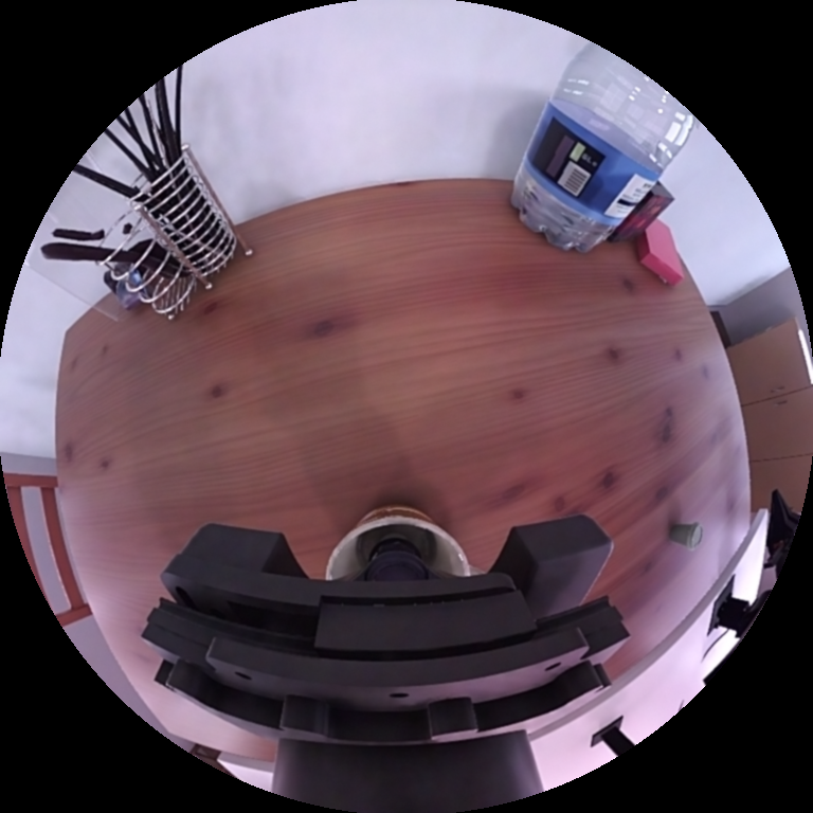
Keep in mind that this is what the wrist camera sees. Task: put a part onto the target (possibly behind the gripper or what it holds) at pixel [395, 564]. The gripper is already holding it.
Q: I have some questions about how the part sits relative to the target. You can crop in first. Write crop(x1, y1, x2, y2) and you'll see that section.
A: crop(330, 500, 450, 620)
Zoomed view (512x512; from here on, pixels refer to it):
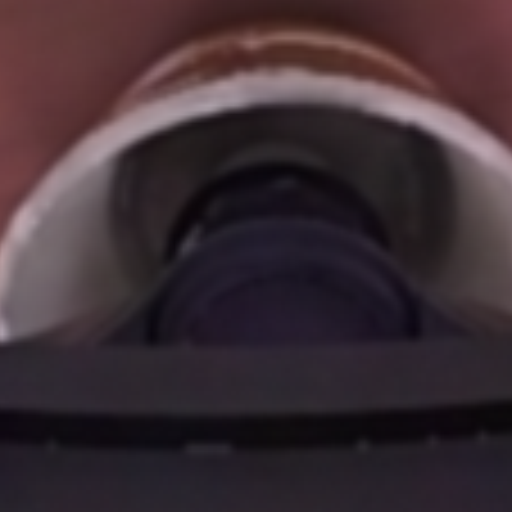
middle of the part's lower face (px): [283, 337]
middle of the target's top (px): [277, 273]
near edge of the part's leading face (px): [278, 217]
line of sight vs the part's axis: 30.0°
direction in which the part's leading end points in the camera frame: [-0.06, 0.09, 0.99]
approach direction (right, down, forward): [-0.05, 0.18, 0.98]
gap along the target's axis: 30 mm
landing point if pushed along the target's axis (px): [279, 258]

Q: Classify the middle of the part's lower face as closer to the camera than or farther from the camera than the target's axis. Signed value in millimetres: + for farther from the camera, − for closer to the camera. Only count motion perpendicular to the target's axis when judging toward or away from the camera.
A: -3

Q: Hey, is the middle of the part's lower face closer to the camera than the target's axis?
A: yes

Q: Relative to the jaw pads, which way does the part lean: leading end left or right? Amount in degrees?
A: Hard to tell from this view: probably between 45.0° left and 11.0° right. A closer look or another angle would help.
